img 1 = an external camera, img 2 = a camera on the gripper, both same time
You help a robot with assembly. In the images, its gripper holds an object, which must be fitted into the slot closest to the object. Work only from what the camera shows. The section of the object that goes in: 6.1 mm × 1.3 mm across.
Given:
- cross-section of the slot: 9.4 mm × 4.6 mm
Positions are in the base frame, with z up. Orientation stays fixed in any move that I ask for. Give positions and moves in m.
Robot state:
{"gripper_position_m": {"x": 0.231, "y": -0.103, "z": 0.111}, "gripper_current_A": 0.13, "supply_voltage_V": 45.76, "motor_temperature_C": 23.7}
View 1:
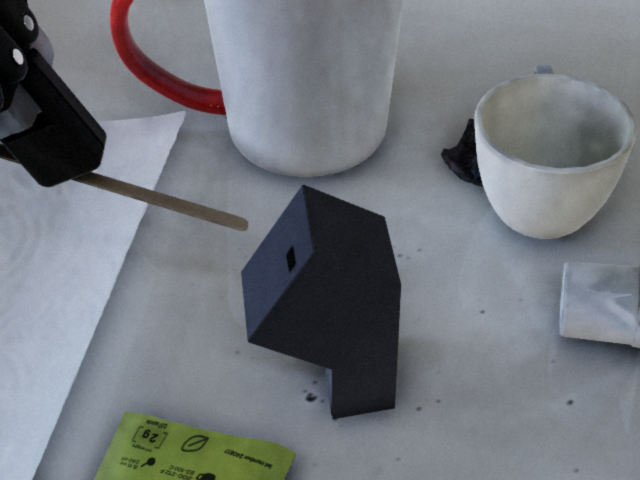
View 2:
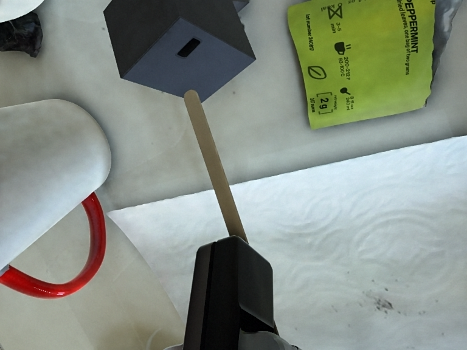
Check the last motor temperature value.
23.7 C
